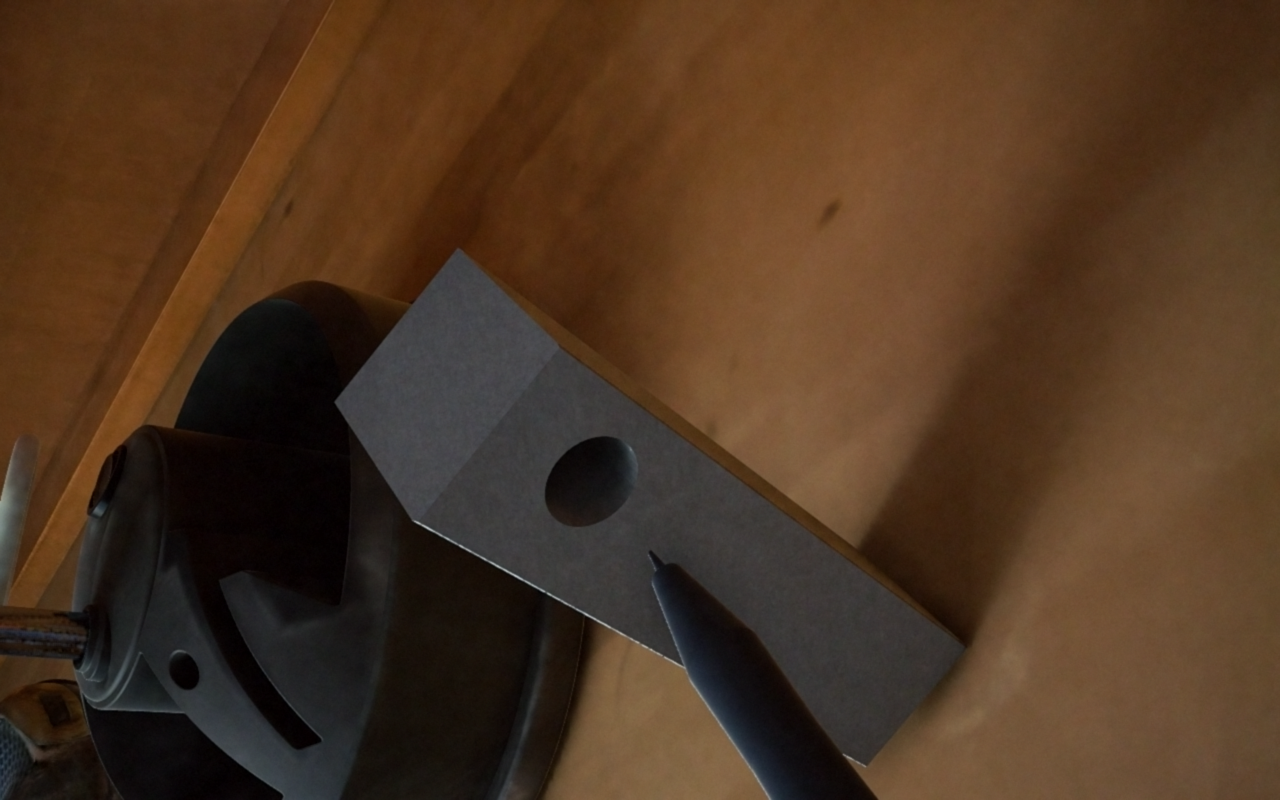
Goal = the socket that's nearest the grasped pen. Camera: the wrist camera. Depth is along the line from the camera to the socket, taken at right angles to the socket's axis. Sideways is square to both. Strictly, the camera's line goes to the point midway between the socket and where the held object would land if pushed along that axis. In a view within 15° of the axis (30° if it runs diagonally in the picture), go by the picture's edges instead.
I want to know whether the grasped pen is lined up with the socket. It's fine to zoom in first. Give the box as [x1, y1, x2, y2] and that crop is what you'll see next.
[450, 310, 840, 700]
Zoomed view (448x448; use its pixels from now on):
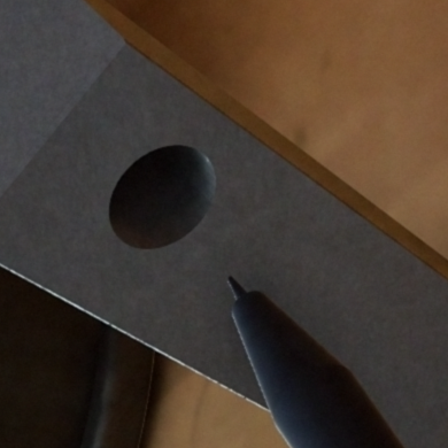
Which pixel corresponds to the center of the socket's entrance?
(163, 197)
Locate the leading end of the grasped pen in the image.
(229, 277)
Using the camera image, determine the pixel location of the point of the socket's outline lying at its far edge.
(192, 230)
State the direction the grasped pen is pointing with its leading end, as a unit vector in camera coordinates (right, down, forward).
[-0.41, -0.50, 0.76]
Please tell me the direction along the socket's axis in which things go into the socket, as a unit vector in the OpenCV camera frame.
[-0.47, -0.44, 0.76]
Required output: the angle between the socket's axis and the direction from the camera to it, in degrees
41°
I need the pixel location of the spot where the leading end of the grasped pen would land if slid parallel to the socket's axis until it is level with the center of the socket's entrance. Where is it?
(184, 227)
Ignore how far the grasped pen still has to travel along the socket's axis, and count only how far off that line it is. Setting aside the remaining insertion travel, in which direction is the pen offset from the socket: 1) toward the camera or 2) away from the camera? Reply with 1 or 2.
2
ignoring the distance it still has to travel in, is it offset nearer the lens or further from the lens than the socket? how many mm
further from the lens, 5 mm
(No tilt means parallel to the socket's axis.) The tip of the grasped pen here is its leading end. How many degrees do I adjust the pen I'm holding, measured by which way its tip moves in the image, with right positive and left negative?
-5°
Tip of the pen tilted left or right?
Right
